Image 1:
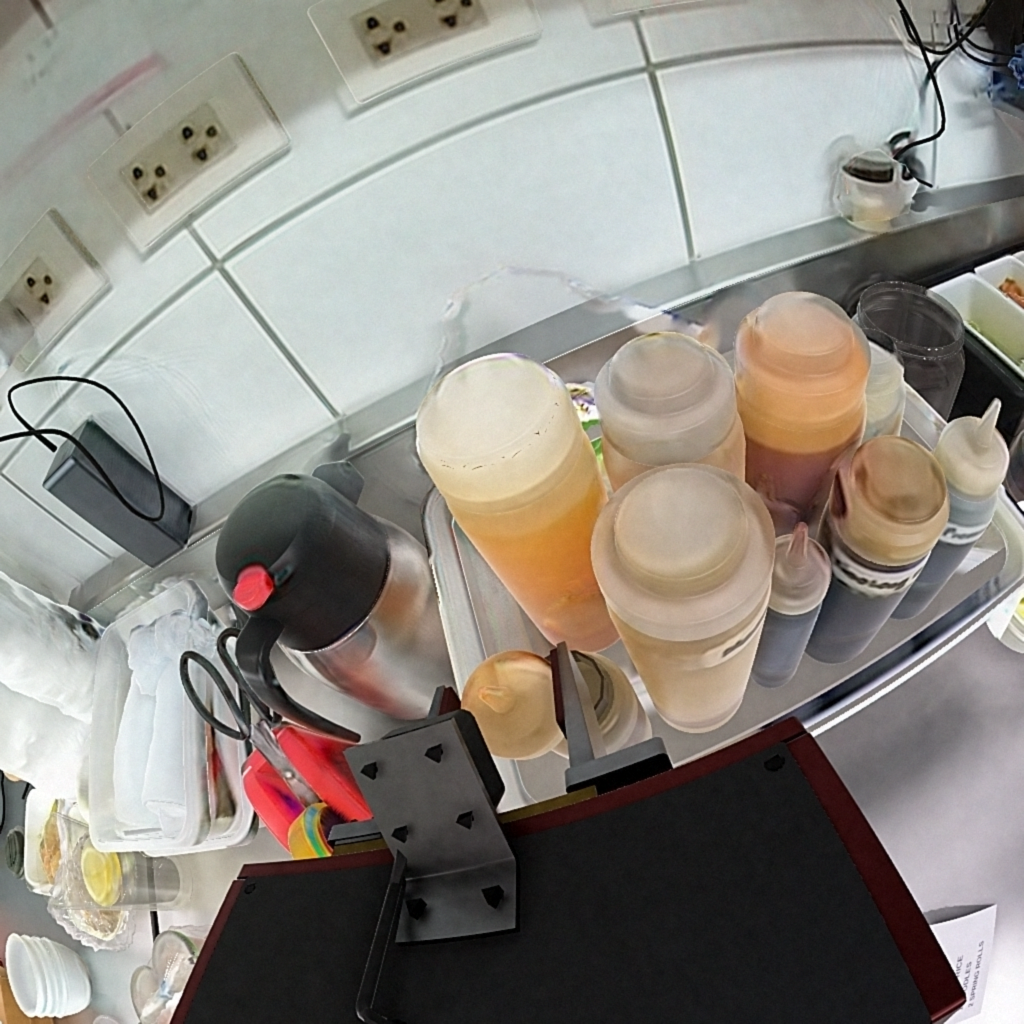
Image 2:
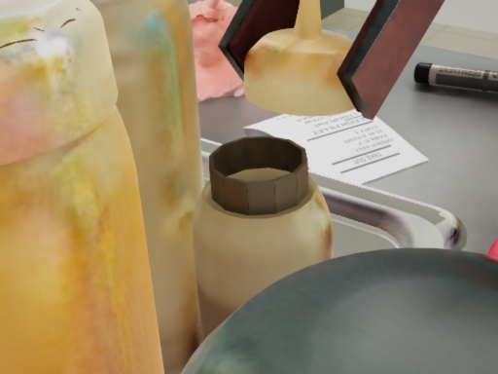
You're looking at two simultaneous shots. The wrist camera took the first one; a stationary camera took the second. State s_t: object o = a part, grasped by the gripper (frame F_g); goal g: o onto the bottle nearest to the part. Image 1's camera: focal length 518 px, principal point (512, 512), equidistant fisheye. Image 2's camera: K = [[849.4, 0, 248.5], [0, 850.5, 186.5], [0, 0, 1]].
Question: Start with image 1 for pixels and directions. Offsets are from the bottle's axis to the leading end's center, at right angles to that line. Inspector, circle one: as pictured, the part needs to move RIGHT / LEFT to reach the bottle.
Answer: Right
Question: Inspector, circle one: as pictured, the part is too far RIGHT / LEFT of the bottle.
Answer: Left
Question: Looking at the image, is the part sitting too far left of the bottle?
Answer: Yes
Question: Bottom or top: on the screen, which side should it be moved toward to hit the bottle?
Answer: top
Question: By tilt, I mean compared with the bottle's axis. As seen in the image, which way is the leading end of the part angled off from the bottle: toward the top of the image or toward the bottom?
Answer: top
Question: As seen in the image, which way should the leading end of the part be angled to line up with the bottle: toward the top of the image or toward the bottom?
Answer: bottom
